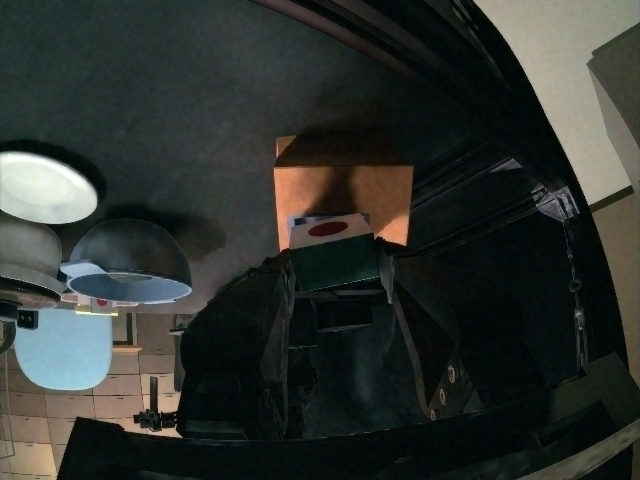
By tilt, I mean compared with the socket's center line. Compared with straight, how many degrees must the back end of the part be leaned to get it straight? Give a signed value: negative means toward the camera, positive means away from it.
+9°

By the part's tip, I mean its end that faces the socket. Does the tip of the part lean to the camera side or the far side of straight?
It leans to the far side, by 9°.

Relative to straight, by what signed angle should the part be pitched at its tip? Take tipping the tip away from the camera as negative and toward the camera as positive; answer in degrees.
+9°

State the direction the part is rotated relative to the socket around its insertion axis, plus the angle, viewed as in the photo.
counterclockwise, 10°

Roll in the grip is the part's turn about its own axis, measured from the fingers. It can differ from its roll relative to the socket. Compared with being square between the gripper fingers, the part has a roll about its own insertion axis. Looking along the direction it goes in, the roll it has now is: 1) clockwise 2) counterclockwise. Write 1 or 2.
2

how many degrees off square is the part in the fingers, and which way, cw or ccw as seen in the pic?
7° ccw

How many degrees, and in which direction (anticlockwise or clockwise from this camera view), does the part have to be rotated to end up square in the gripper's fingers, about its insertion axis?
7°, clockwise
